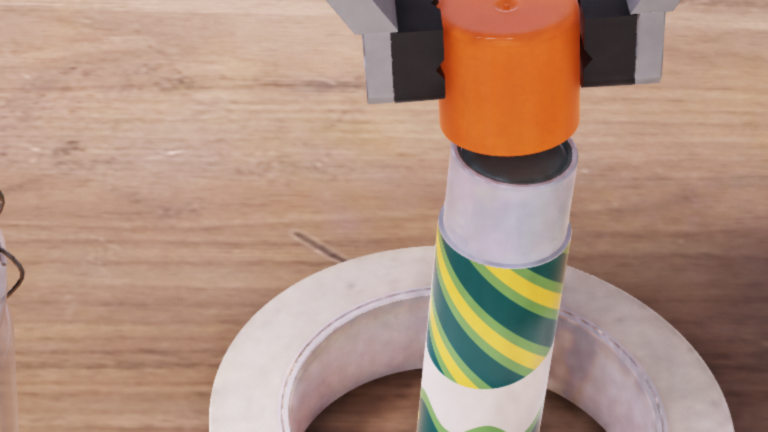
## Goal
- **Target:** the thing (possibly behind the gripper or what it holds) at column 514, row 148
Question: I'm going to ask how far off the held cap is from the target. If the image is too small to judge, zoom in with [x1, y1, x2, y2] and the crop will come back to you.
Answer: [290, 0, 600, 310]
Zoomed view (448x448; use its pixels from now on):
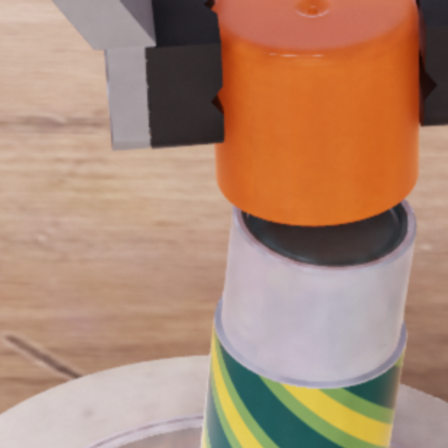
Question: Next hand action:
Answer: Swing the held cap's upper end 7.5° right and 4.5° closer to the camera, pivoting on its bottom. Shift the held cap 1.7 mm right and 1.2 mm closer to the camera. Then slide it straight on.
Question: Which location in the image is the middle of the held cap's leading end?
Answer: (317, 172)
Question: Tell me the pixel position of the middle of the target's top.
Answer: (325, 214)
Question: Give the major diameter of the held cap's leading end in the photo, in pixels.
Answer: 204 px
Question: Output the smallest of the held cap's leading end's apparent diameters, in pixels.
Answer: 104 px
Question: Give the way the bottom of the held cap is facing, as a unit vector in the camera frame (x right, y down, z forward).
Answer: [0.06, 0.83, 0.56]
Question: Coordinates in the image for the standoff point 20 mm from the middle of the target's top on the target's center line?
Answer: (341, 89)
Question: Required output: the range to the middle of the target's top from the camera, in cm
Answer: 34.9 cm
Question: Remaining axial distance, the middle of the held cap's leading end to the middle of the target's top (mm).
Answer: 5.8 mm
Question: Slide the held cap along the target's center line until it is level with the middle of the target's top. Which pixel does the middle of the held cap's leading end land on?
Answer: (312, 207)
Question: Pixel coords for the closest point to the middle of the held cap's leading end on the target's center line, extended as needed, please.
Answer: (329, 179)
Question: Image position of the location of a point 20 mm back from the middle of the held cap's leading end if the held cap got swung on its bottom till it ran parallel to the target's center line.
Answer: (333, 44)
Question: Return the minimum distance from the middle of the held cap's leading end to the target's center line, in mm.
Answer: 2.1 mm
